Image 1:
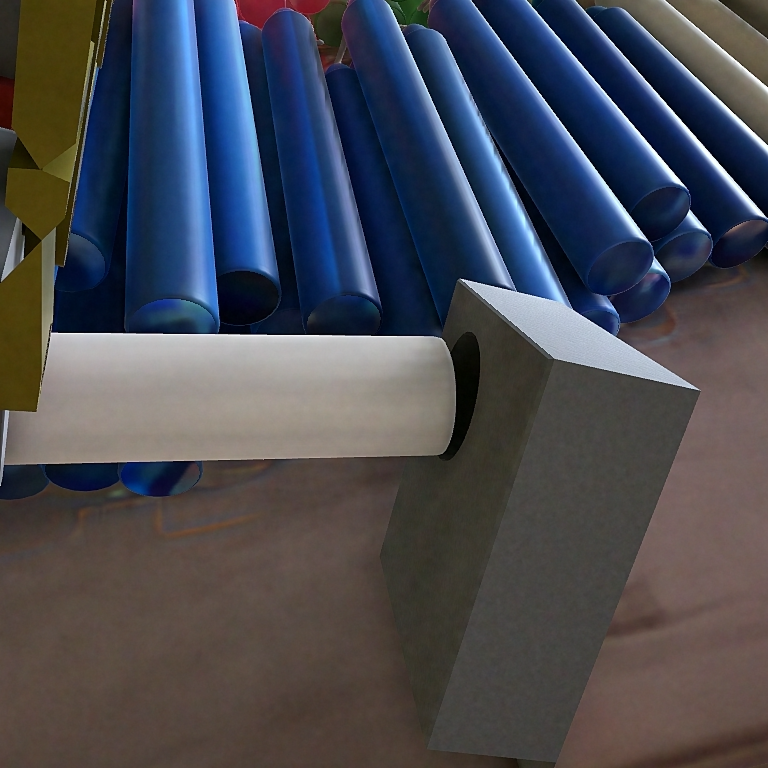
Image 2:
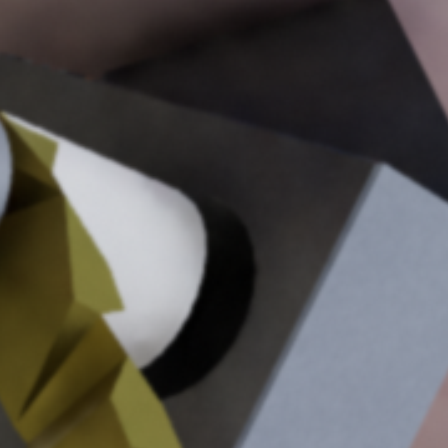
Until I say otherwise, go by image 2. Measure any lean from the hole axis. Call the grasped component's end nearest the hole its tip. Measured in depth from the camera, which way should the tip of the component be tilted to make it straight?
Away from the camera
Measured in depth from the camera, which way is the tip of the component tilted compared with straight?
Toward the camera
